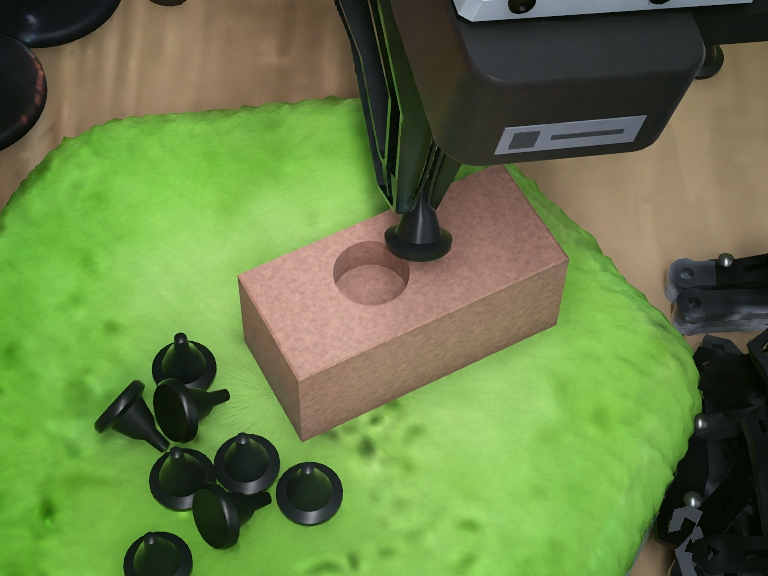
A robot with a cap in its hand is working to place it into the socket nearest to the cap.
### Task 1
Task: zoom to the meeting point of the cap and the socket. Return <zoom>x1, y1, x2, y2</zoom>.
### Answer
<zoom>280, 120, 540, 380</zoom>
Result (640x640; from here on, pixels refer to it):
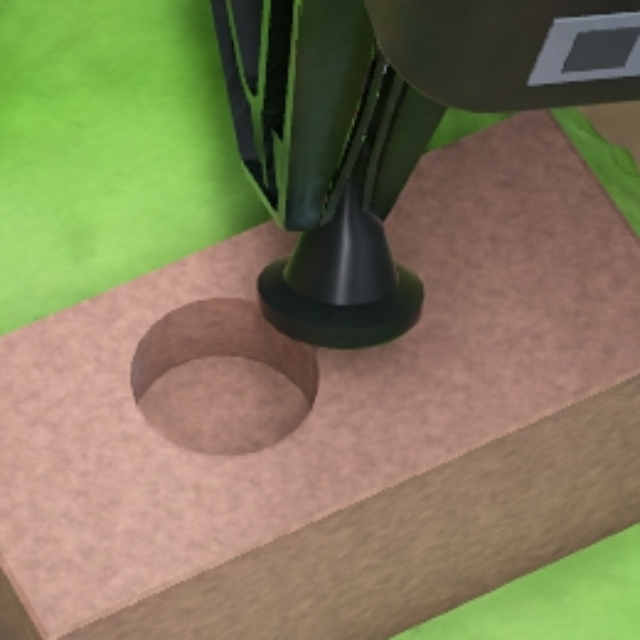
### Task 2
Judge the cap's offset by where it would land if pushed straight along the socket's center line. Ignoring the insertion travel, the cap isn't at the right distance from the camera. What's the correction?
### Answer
Bring it closer to the camera.
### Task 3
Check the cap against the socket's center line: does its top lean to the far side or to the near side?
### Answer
far side
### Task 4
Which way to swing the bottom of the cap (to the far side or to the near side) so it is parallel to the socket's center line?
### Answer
far side
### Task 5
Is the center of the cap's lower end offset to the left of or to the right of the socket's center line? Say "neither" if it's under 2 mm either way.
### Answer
right
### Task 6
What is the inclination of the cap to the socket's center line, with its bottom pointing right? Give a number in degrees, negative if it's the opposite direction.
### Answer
-1
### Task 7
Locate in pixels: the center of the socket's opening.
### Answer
(224, 375)
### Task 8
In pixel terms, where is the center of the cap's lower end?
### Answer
(339, 312)
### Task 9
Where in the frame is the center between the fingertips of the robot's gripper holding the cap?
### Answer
(325, 180)
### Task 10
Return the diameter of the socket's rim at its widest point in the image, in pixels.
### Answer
190 px
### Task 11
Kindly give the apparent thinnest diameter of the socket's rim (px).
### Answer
159 px
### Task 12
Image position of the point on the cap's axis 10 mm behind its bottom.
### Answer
(345, 218)
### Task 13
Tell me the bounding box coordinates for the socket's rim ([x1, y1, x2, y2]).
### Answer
[130, 297, 319, 456]
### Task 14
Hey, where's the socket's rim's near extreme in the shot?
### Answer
(221, 456)
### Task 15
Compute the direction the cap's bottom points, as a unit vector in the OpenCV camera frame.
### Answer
[-0.05, 0.87, 0.50]
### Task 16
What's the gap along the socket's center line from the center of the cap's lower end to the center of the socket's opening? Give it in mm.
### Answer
6.7 mm
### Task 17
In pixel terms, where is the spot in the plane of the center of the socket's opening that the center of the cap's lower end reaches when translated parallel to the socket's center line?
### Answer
(336, 351)
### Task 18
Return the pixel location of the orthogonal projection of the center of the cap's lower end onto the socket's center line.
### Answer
(225, 337)
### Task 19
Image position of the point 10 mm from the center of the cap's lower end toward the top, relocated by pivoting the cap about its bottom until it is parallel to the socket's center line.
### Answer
(342, 252)
